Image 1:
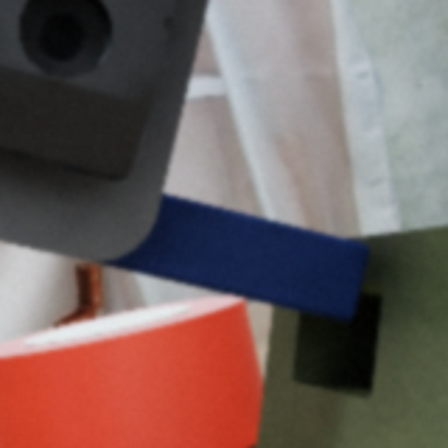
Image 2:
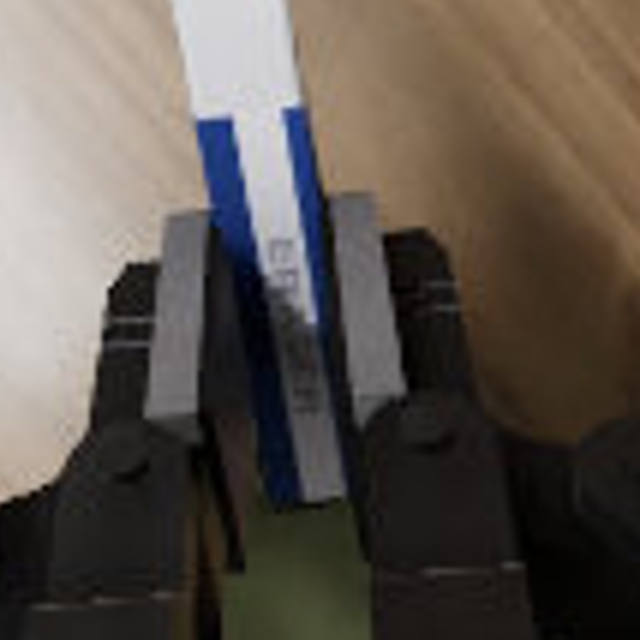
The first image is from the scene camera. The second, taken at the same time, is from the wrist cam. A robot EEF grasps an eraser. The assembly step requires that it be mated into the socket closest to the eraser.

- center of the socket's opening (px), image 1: (333, 335)
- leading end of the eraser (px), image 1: (331, 280)
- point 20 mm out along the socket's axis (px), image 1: (134, 307)
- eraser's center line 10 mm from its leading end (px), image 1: (235, 256)
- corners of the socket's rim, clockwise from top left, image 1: (303, 283), (384, 281), (371, 400), (291, 380)
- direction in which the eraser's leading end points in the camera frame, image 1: [0.96, 0.23, 0.13]
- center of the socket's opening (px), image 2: (314, 459)
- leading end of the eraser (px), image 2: (317, 480)
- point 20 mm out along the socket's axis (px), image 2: (291, 333)
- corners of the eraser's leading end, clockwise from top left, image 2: (269, 464), (364, 456), (367, 497), (269, 505)
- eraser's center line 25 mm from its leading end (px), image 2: (290, 328)
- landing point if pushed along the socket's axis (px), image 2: (318, 485)
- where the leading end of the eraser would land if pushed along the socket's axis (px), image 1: (339, 281)
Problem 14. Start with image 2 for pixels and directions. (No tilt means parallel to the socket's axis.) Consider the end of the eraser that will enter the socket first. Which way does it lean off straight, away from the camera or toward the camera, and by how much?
Away from the camera, 5°
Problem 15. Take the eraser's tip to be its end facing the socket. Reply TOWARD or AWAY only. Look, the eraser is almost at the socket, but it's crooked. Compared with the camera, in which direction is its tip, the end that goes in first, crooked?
AWAY
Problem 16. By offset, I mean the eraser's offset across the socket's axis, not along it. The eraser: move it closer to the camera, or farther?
Farther
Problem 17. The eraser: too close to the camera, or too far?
Too close
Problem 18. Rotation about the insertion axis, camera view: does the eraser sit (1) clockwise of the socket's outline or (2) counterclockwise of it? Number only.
1
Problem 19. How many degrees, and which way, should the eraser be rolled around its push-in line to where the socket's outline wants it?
5° counterclockwise.
